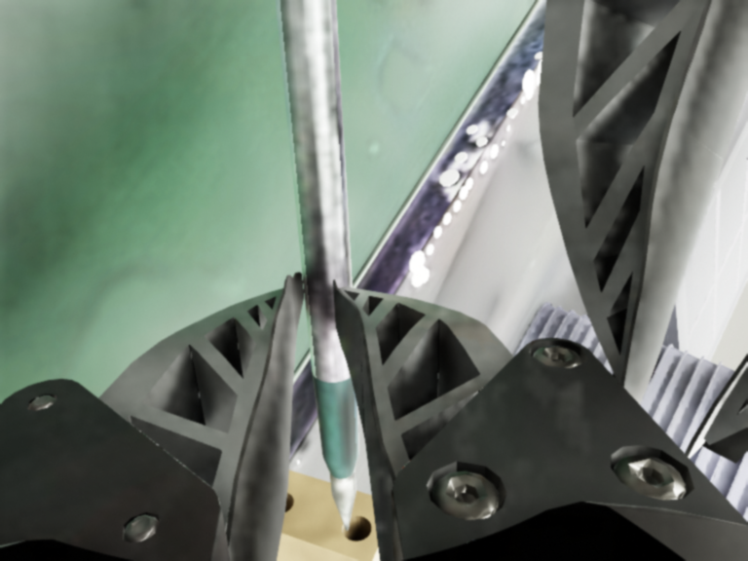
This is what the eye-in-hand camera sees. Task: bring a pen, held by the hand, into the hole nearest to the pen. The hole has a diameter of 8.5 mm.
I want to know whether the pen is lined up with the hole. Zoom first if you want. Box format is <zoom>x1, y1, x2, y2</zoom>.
<zoom>280, 421, 420, 561</zoom>
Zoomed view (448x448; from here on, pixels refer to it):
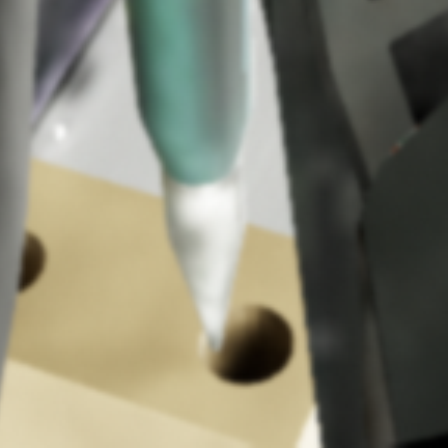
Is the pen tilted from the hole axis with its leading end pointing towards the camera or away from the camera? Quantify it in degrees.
1° towards
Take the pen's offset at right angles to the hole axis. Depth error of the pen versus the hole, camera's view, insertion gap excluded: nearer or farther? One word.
nearer
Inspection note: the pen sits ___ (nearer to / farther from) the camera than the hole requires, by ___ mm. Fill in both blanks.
Nearer to, 1.7 mm
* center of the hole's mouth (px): (246, 343)
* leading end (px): (215, 346)
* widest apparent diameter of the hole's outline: 95 px
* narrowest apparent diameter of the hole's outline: 80 px
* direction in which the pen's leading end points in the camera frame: [0.03, 0.90, 0.43]
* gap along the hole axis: 2.0 mm
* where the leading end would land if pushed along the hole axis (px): (216, 362)
